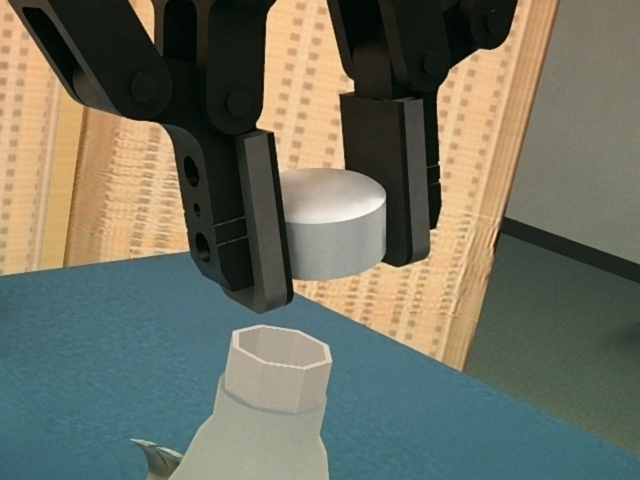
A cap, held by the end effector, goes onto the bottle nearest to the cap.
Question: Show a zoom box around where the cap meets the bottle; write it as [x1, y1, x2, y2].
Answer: [160, 180, 460, 480]
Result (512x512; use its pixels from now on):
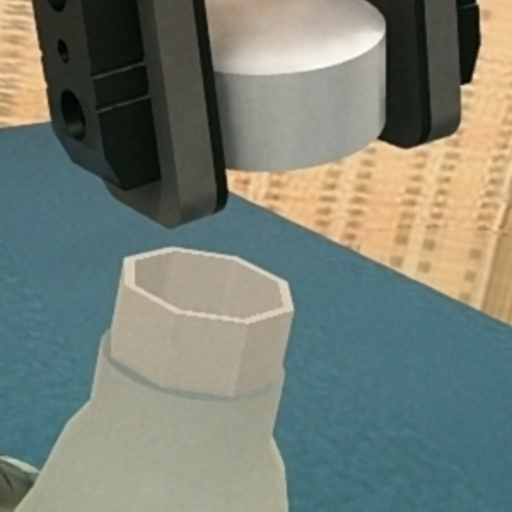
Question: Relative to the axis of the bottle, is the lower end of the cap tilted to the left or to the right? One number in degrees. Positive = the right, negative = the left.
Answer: 12
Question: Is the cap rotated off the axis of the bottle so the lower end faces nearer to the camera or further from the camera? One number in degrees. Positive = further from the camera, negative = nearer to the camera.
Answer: 10
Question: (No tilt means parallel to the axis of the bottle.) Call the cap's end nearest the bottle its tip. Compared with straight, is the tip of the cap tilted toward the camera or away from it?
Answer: The tip is tilted 10° away from the camera.
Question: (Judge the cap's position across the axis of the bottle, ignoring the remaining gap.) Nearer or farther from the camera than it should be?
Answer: nearer
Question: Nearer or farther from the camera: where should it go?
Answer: farther
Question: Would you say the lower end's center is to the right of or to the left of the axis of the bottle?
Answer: Right
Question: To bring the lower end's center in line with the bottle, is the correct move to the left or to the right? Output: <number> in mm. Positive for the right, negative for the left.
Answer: -3.5
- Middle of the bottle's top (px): (208, 283)
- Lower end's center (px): (268, 118)
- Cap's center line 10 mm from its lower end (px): (266, 47)
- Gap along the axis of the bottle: 26.4 mm
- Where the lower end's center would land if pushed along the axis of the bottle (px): (230, 302)
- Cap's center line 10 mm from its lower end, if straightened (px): (283, 45)
